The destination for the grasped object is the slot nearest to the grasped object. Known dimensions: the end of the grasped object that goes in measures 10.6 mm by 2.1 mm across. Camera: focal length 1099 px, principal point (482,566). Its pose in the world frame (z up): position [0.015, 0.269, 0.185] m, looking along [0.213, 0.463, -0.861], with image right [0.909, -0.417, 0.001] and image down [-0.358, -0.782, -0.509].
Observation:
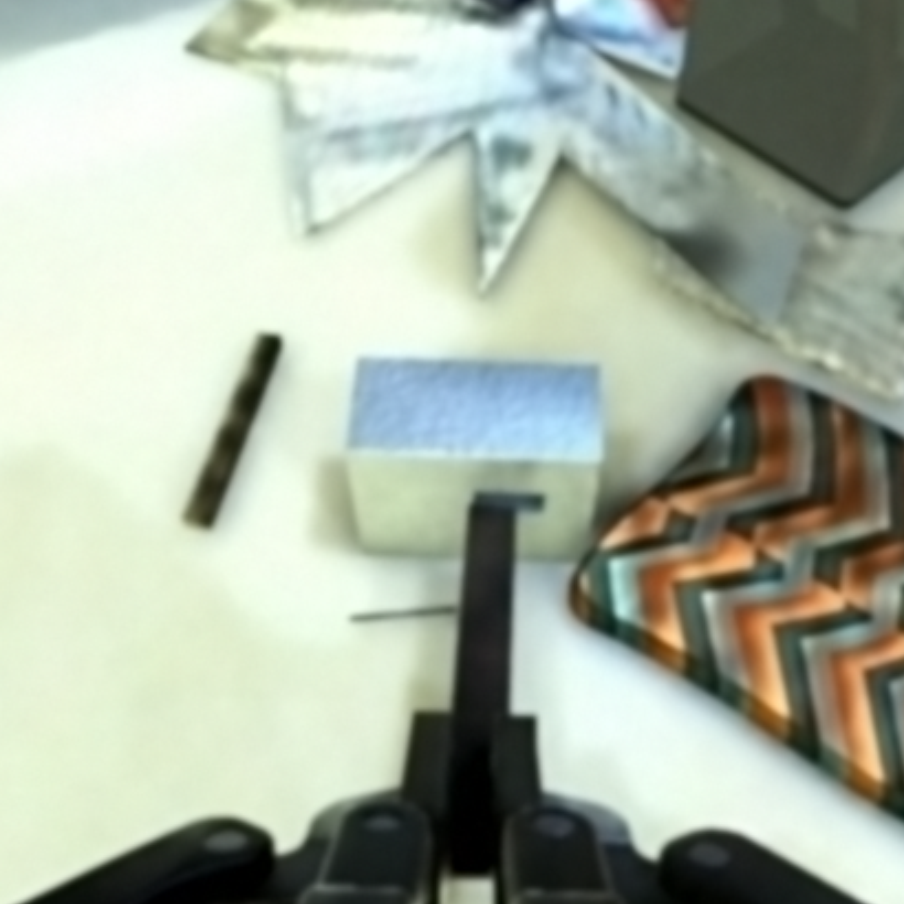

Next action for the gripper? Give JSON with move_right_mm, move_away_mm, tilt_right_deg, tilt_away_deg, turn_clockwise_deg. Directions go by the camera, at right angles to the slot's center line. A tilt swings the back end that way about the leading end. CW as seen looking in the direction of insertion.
{"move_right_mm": 3.6, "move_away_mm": 5.0, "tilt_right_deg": 0, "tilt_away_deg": 11, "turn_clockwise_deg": -11}

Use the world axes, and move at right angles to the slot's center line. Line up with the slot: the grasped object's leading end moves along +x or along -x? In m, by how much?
0.003 m +x

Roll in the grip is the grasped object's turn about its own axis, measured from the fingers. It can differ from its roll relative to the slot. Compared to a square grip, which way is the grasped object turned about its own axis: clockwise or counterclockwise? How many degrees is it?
11° clockwise

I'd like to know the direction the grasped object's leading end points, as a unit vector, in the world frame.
[0.44, 0.88, -0.19]

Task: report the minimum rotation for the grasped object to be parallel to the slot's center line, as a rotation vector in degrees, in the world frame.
[10, -5, 0]

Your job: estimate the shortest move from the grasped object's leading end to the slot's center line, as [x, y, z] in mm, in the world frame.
[3.2, -1.6, -5.1]
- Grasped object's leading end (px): (491,507)
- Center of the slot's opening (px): (508,502)
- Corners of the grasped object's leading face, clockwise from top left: (469,500), (516,508), (514,515), (467,507)
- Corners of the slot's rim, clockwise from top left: (472,491), (546,494), (544,513), (472,510)
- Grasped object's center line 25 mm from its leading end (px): (488,597)
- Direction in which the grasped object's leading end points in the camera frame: [0.04, -0.75, 0.66]
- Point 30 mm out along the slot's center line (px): (504,622)
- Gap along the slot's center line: 0.005 m
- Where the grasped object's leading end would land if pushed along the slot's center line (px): (492,489)
